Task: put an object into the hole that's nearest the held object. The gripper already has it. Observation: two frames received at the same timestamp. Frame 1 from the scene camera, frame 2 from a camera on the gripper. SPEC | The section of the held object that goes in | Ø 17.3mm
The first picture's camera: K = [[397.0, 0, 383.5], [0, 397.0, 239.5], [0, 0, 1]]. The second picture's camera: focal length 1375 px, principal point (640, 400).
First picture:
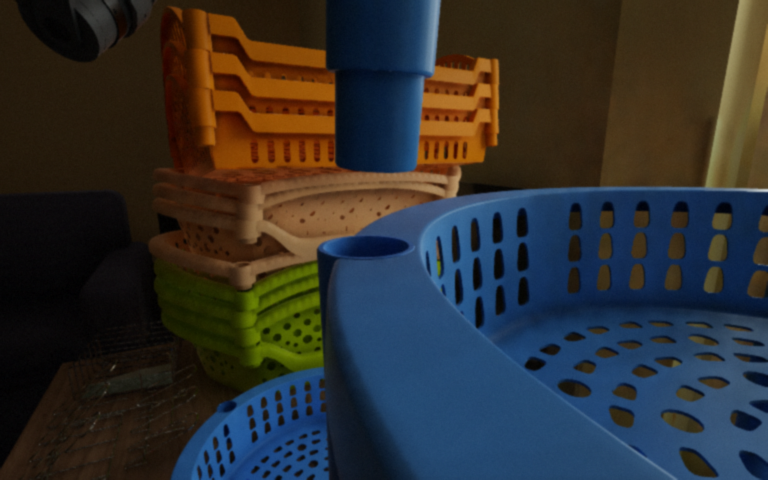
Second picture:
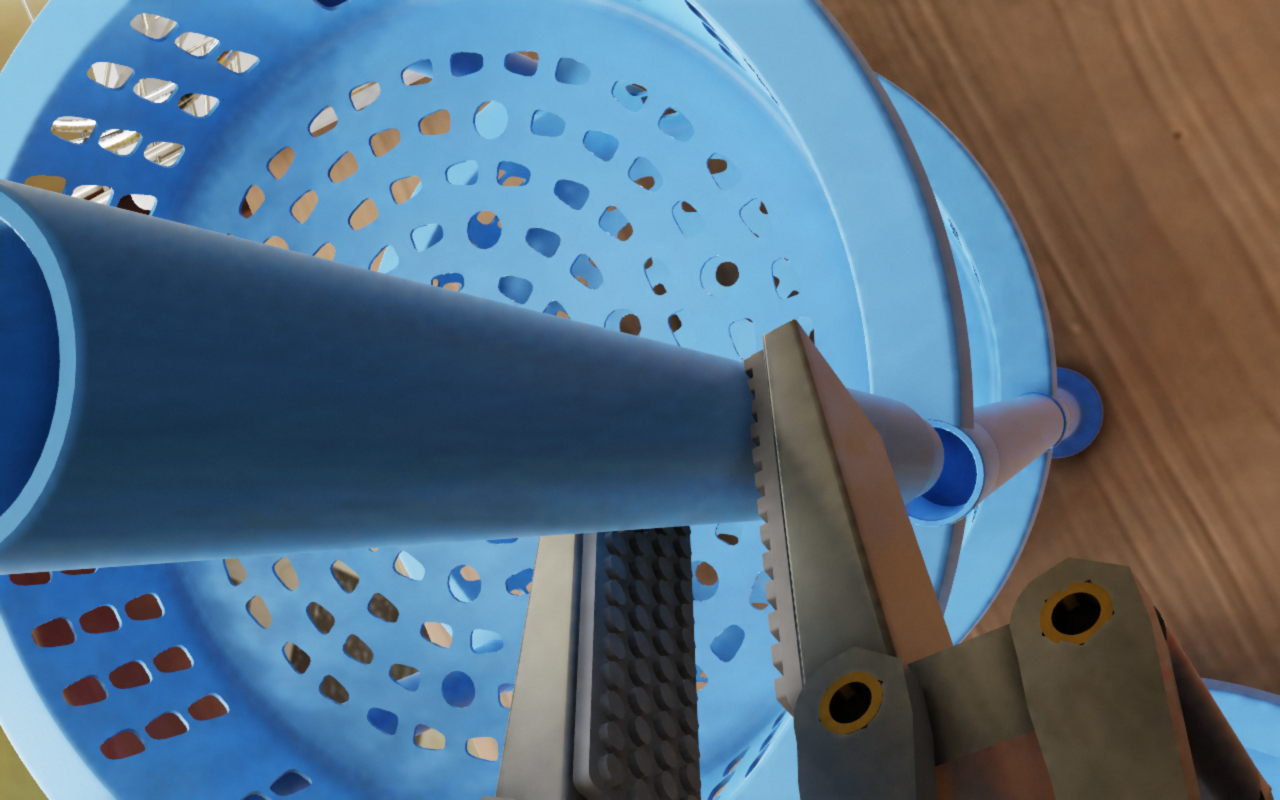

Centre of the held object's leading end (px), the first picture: (375, 166)
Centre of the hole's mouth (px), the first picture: (366, 245)
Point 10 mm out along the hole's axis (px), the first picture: (365, 202)
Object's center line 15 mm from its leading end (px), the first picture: (379, 90)
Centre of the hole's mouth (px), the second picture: (929, 473)
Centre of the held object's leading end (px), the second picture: (901, 456)
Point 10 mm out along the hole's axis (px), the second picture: (920, 477)
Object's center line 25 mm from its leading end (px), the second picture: (867, 453)
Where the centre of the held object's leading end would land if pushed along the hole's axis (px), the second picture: (917, 450)
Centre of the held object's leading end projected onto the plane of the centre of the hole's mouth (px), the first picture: (376, 250)
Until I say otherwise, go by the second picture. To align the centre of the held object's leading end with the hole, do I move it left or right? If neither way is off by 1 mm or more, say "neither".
Right
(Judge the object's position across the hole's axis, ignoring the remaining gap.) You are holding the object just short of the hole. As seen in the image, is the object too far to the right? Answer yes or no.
No
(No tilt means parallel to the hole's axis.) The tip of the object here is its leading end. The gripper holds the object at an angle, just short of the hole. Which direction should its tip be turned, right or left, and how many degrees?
Left, 3.2 degrees
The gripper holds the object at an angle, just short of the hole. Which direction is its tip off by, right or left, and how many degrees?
Right, 3.2 degrees
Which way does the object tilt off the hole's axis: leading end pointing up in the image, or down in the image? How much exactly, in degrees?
5.0° down
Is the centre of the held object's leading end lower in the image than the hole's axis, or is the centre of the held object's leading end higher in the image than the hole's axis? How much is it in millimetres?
4.7 mm higher
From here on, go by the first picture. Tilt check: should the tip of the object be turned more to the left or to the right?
right
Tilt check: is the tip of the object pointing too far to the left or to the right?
left
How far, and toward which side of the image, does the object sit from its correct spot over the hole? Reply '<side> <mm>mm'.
right 2.3mm
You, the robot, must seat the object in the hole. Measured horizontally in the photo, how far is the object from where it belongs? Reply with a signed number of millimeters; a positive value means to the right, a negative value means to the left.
+2.3 mm
